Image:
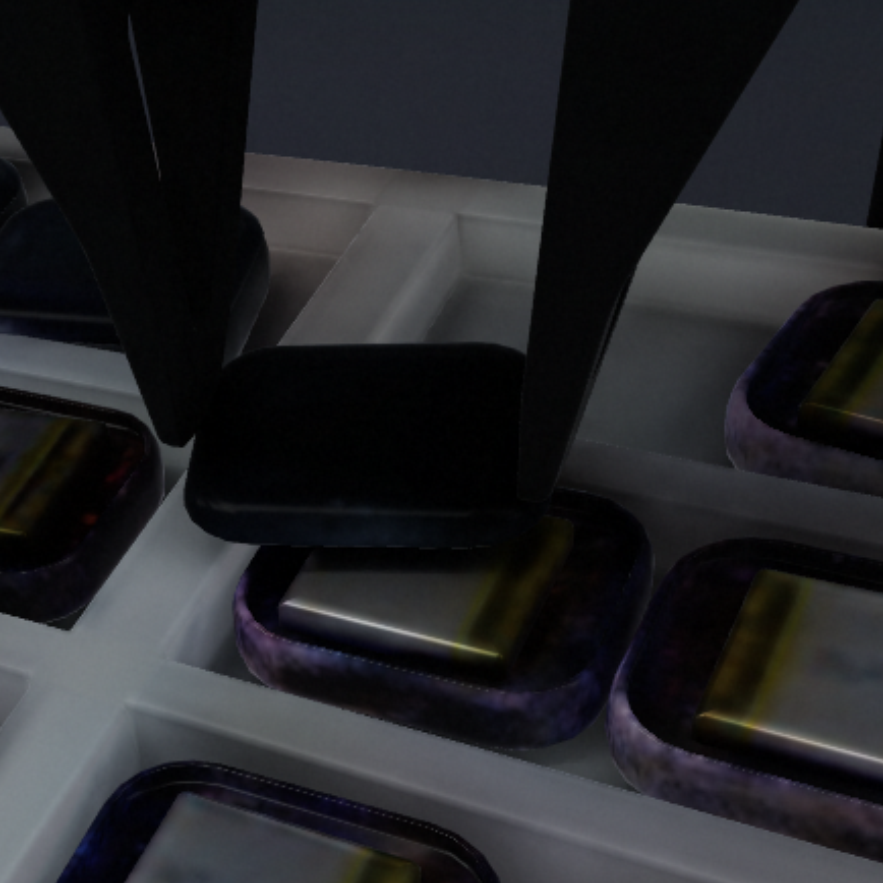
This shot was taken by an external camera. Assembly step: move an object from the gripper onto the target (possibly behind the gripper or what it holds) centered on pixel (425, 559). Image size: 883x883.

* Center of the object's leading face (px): (367, 445)
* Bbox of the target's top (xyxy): [273, 471, 578, 661]
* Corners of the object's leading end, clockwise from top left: (212, 356), (554, 350), (552, 550), (172, 544)
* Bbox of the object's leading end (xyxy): [172, 350, 554, 550]
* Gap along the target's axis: 4.5 mm
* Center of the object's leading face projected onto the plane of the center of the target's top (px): (369, 471)
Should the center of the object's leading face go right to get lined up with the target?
Yes
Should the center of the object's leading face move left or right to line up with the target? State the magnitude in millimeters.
Right, 6.6 mm
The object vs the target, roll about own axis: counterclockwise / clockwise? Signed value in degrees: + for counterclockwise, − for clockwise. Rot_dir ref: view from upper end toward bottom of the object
+18
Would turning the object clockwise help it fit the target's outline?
Yes.
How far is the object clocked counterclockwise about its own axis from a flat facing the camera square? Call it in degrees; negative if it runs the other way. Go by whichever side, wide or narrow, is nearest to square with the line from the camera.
-6
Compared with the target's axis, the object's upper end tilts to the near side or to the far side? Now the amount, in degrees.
Near side, 2°
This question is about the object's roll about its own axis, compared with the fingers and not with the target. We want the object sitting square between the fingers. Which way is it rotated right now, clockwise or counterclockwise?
Right now it's rotated counterclockwise, by 11°.
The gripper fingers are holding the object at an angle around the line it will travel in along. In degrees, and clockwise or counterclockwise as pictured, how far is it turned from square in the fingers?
11 degrees, counterclockwise
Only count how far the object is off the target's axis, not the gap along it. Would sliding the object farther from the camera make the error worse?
Yes
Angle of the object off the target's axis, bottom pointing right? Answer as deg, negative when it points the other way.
-1
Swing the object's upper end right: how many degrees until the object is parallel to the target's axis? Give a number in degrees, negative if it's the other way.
-1
